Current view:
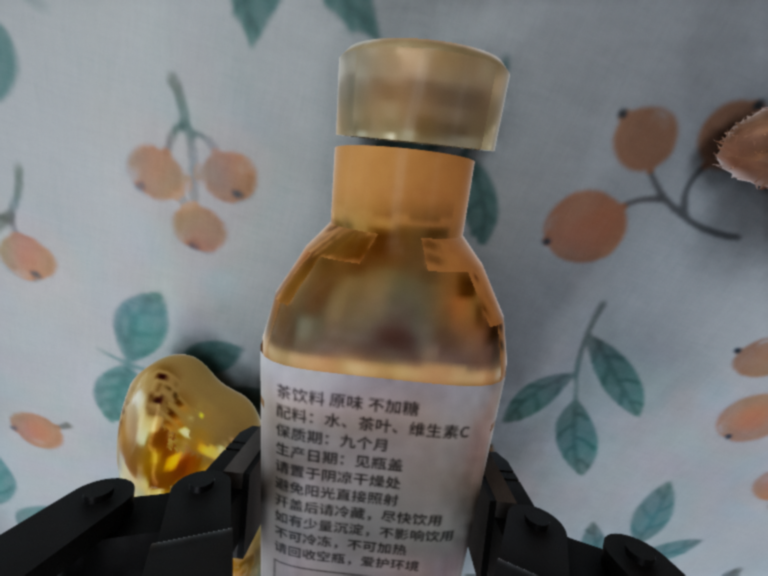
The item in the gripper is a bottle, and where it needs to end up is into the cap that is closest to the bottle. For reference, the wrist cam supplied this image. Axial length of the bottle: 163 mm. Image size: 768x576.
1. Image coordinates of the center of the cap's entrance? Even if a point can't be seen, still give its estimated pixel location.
x=414, y=143

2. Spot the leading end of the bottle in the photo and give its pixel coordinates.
x=404, y=156

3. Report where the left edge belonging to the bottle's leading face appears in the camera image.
x=336, y=149

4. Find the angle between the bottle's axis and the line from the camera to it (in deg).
85

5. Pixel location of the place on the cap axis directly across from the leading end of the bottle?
x=412, y=156

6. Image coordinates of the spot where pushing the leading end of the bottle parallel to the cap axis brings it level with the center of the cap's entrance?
x=406, y=142

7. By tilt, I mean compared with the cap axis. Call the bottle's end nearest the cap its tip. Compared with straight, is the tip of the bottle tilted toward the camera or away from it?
The tip is tilted 6° away from the camera.

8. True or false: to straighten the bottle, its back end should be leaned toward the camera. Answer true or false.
false

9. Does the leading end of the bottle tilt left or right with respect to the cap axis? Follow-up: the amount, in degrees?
0°
